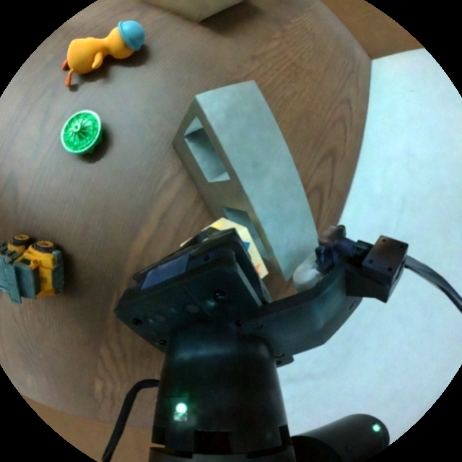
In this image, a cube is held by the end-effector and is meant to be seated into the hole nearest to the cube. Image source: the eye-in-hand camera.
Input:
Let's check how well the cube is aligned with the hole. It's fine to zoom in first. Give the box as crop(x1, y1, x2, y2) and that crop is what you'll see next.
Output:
crop(180, 190, 300, 310)
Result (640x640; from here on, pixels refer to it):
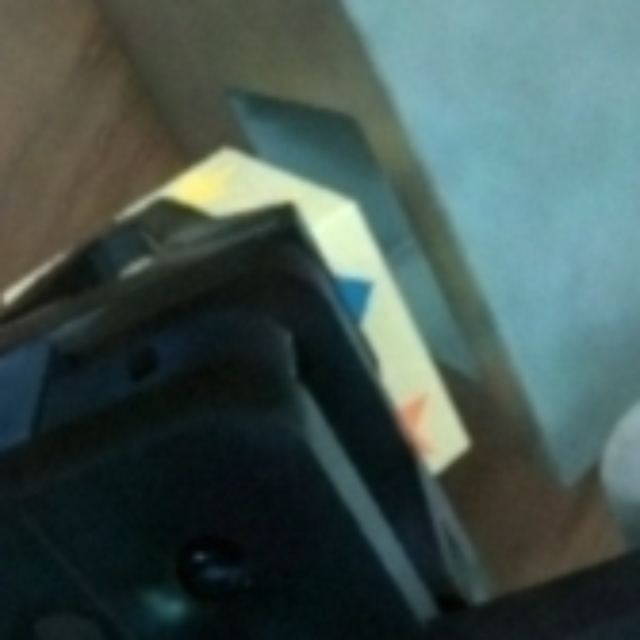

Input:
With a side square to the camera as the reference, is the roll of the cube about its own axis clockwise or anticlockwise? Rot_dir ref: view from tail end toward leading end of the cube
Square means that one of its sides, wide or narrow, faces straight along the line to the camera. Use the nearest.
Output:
clockwise

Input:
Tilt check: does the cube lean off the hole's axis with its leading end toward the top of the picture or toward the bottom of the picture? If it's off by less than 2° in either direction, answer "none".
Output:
none

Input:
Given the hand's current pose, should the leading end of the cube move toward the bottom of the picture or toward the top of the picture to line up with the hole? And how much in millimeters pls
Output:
8.7 mm up

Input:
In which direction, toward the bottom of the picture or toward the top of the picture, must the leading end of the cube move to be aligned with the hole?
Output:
up

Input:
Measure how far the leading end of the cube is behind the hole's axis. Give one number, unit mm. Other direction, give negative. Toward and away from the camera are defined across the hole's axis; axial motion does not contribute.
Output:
2.9

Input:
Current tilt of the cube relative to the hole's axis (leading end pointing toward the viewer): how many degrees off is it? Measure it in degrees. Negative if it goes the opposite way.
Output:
1
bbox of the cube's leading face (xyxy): [227, 145, 474, 445]
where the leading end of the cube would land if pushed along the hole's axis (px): (369, 269)
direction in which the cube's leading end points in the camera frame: [0.80, -0.55, 0.23]
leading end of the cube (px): (345, 287)
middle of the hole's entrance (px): (344, 225)
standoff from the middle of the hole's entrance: 5.5 mm
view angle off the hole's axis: 73°
